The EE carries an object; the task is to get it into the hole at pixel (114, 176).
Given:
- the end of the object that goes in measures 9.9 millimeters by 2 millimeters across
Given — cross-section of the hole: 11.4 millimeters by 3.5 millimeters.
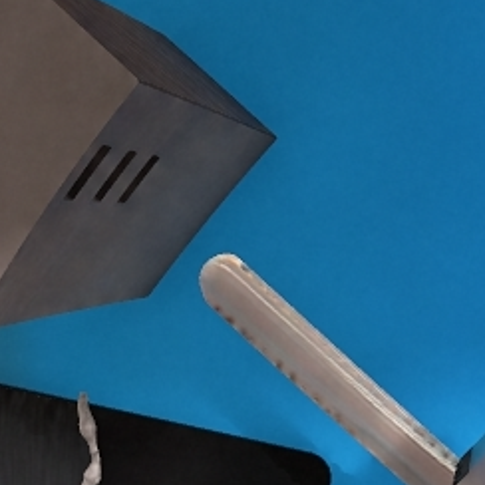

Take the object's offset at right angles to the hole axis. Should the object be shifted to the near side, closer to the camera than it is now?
Yes
